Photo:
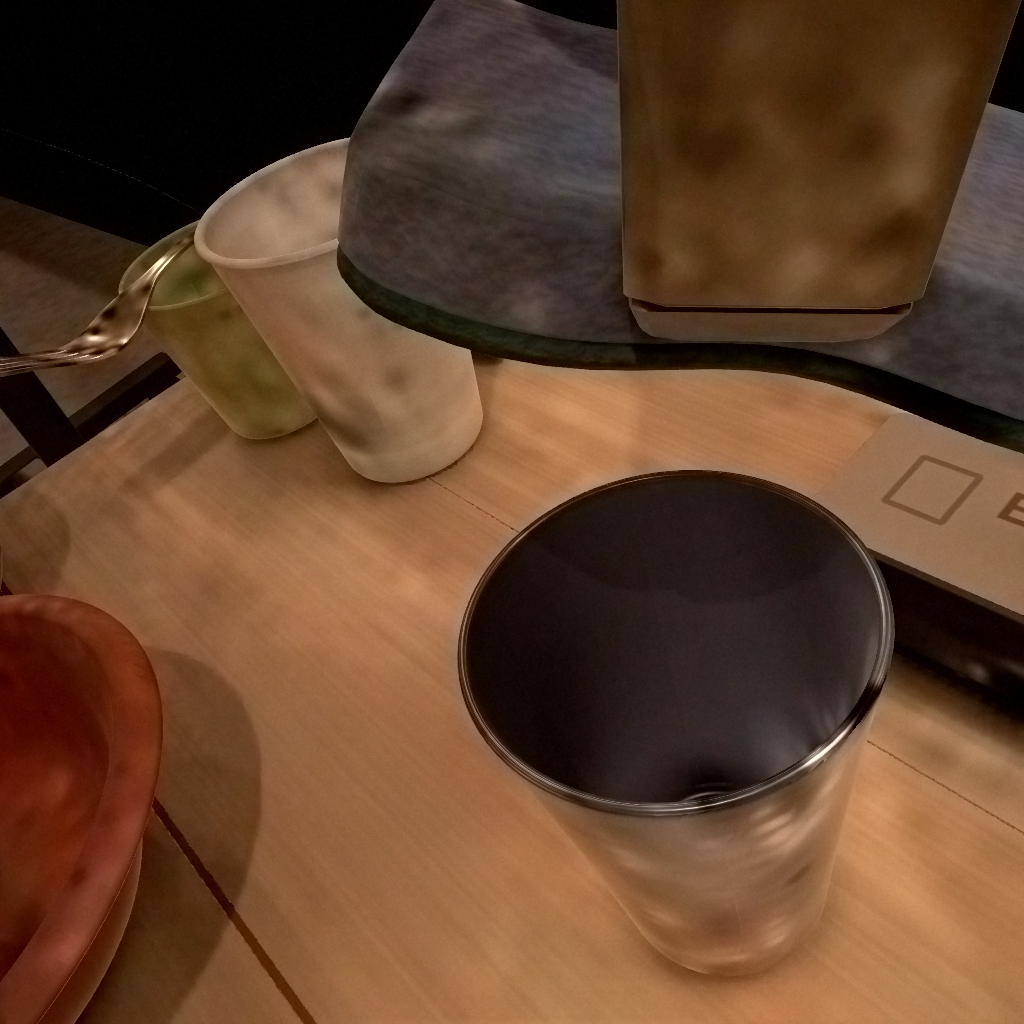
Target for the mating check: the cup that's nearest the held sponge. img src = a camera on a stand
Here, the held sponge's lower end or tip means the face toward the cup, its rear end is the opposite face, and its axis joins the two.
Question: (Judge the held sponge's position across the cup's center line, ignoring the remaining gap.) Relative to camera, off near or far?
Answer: Far
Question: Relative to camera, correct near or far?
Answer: Near
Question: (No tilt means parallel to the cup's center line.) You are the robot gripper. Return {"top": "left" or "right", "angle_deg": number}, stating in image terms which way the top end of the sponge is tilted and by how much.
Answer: {"top": "right", "angle_deg": 24}
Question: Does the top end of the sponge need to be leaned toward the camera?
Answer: No
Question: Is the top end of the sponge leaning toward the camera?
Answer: Yes
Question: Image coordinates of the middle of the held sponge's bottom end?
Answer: (730, 263)
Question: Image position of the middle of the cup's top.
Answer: (662, 614)
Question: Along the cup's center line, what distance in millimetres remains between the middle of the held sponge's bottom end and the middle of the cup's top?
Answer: 49.2 mm
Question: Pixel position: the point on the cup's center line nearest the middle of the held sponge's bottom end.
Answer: (610, 393)
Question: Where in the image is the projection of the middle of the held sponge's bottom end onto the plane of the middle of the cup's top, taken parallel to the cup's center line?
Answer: (755, 489)
